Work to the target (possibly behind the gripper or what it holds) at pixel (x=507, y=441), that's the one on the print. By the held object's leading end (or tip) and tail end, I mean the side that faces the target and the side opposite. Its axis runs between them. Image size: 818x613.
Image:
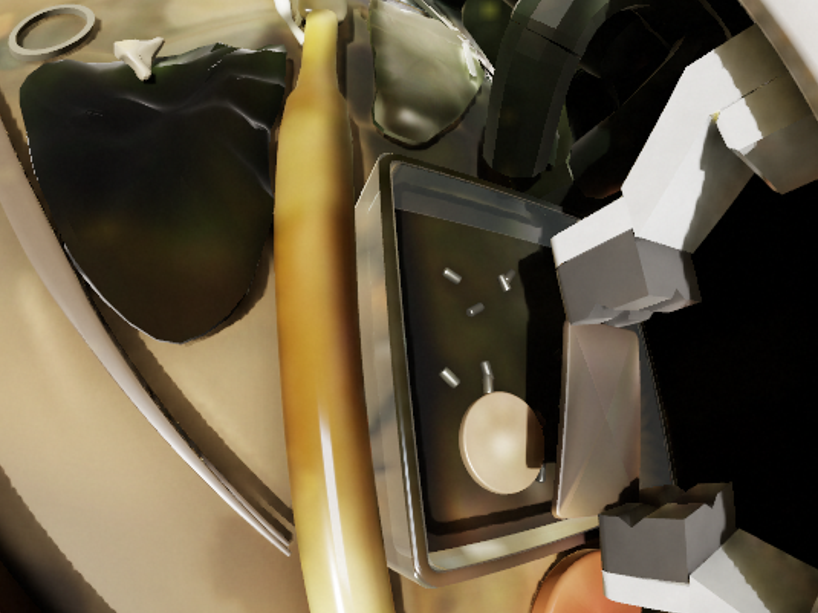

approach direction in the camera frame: [-0.51, 0.34, 0.79]
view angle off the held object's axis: 38°
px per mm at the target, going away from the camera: 4.0
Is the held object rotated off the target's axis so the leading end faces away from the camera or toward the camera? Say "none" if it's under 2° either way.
away
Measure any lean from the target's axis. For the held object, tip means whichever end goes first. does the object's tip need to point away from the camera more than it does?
no
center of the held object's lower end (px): x=596, y=417
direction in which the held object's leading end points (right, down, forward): [-0.31, 0.24, 0.92]
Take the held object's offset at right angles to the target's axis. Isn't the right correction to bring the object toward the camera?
Yes
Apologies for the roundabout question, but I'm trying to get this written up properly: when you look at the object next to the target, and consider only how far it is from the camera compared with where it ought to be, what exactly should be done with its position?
Move it closer to the camera
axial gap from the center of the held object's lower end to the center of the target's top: 20.6 mm
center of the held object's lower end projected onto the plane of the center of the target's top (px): x=515, y=439
